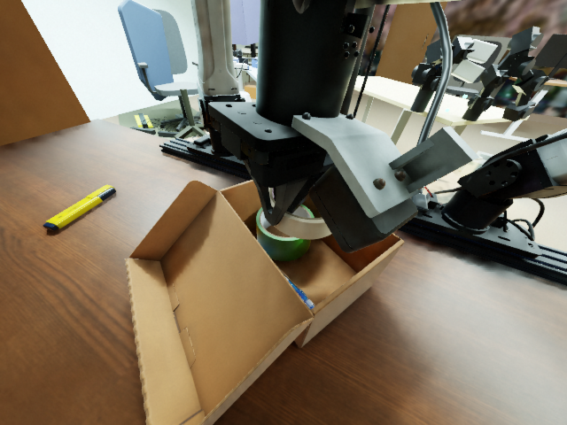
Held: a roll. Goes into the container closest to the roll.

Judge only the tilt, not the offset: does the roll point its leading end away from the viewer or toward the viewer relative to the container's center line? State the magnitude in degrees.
1.0° away

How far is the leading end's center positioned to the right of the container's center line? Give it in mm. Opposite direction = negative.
+2

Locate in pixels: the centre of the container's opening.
(301, 214)

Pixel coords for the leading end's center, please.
(303, 209)

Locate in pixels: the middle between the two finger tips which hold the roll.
(275, 218)

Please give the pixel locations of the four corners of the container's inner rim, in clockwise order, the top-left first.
(220, 192), (296, 167), (399, 240), (310, 311)

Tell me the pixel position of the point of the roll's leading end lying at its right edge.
(341, 216)

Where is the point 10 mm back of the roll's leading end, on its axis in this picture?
(304, 203)

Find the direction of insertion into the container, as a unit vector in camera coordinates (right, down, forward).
[-0.06, 0.73, 0.68]

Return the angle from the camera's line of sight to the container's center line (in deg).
47.6

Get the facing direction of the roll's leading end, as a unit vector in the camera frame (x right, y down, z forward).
[-0.08, 0.72, 0.69]

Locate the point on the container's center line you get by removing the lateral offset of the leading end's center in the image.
(302, 208)

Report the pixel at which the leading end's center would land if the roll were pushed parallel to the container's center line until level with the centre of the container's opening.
(302, 214)
